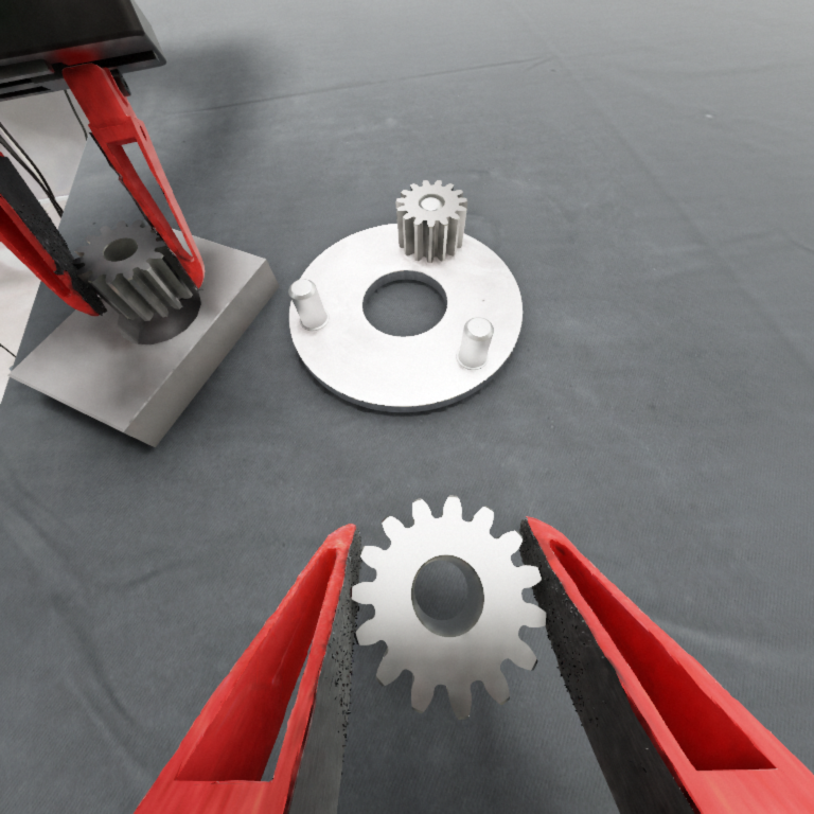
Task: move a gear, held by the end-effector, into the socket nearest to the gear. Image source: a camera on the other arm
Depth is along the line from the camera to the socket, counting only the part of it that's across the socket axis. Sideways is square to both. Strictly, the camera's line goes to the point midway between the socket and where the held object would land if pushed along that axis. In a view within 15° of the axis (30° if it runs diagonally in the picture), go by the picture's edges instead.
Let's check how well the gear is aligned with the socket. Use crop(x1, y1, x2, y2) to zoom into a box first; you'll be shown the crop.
crop(60, 220, 230, 390)
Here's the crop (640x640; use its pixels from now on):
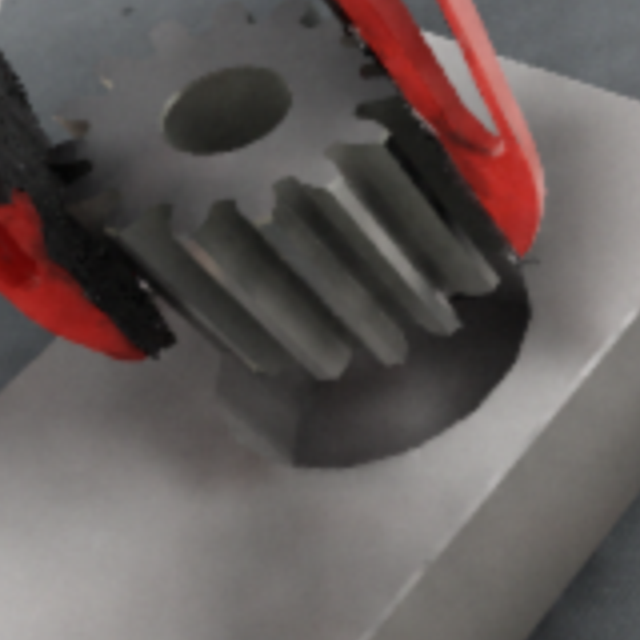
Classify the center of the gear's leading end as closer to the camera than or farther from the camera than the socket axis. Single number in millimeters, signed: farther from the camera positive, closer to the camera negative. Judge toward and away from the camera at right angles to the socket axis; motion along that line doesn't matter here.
2
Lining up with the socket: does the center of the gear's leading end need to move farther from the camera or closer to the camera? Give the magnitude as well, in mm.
Closer, 2 mm
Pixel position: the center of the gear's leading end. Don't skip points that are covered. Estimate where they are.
(359, 262)
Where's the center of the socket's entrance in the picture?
(374, 341)
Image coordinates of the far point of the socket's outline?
(300, 263)
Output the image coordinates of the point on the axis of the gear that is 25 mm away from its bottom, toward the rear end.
(230, 114)
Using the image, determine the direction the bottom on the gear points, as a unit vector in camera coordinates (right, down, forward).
[-0.01, 0.43, 0.90]
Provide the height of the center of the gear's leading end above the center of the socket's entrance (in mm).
10 mm
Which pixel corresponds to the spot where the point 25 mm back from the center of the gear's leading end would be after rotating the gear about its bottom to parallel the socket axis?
(221, 116)
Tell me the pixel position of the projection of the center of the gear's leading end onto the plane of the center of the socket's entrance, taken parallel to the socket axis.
(405, 312)
